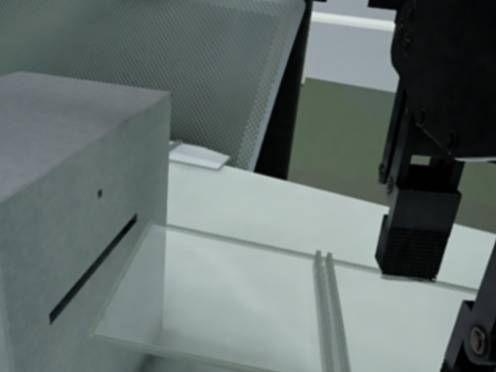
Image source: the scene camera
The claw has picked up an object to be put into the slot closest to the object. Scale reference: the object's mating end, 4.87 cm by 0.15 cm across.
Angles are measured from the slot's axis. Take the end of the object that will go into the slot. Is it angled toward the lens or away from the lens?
Toward the lens
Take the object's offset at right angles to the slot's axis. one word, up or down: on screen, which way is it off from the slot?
down
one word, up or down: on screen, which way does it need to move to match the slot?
up
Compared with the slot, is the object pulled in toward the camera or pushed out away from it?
Pulled in
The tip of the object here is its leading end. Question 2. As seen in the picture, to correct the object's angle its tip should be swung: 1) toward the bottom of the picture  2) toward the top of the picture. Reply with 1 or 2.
1
